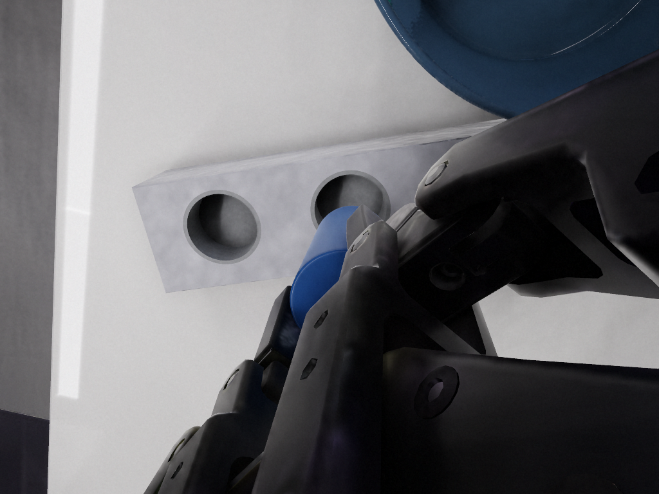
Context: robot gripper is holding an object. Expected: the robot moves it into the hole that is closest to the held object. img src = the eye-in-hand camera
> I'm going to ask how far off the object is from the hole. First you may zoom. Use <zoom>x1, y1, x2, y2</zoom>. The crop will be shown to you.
<zoom>260, 150, 460, 350</zoom>
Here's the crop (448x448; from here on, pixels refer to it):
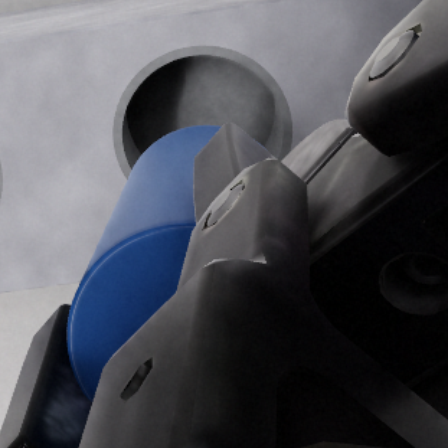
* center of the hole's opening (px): (202, 135)
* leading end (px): (206, 205)
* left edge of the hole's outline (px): (122, 142)
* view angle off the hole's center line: 16 deg
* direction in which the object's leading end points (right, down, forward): [0.08, -0.28, 0.96]
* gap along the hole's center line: 22 mm
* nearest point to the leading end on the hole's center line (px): (205, 169)
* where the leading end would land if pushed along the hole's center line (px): (203, 168)

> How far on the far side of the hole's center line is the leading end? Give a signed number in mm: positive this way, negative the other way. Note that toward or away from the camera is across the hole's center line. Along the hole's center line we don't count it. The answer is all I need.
7

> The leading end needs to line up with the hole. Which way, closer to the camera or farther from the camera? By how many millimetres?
closer, 7 mm
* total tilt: 6 deg
